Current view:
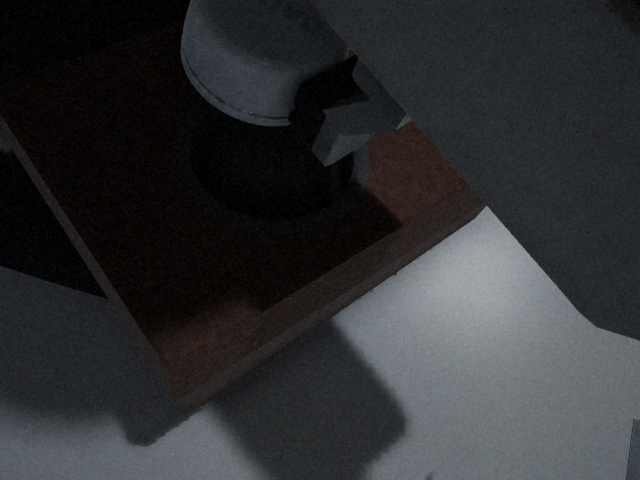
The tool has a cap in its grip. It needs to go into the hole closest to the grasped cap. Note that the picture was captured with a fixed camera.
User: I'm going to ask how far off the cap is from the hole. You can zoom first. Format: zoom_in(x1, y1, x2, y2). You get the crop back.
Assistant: zoom_in(120, 0, 470, 350)
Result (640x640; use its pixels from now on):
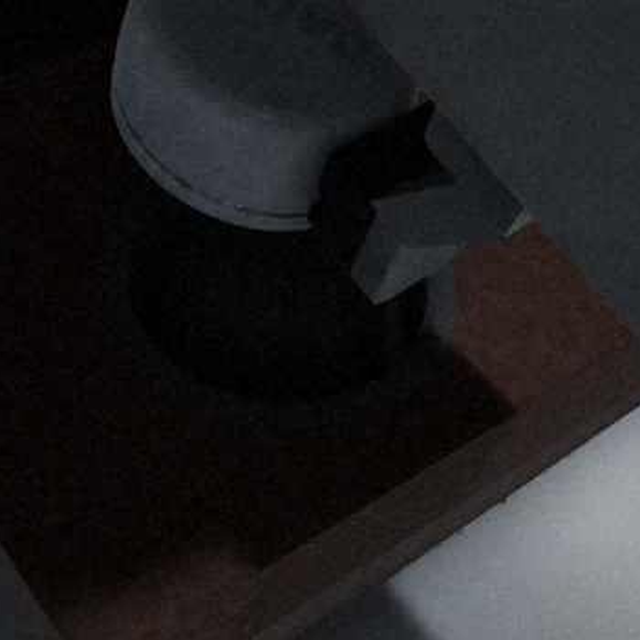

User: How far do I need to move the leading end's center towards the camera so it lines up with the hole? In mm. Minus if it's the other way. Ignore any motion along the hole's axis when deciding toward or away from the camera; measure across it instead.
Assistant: 10.7

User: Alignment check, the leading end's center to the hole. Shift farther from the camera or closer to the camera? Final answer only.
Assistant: closer

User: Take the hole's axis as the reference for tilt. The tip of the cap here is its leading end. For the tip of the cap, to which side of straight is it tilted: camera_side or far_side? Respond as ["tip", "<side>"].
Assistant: ["tip", "far_side"]

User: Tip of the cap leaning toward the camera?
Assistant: No

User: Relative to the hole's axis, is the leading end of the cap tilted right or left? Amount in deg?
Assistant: 11° left

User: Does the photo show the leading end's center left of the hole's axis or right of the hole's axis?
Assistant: left

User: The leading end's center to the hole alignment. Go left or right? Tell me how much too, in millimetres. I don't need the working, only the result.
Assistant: 5.6 mm right
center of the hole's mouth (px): (280, 276)
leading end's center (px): (254, 115)
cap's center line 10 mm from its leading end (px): (271, 64)
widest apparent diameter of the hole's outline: 300 px
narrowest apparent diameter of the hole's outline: 231 px
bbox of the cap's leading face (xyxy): [109, 6, 389, 232]
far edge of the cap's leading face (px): (266, 13)
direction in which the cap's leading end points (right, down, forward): [-0.31, 0.43, 0.85]
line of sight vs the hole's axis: 40°
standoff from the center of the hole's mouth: 21.8 mm
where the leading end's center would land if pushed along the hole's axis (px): (248, 221)
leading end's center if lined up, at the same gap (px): (290, 174)
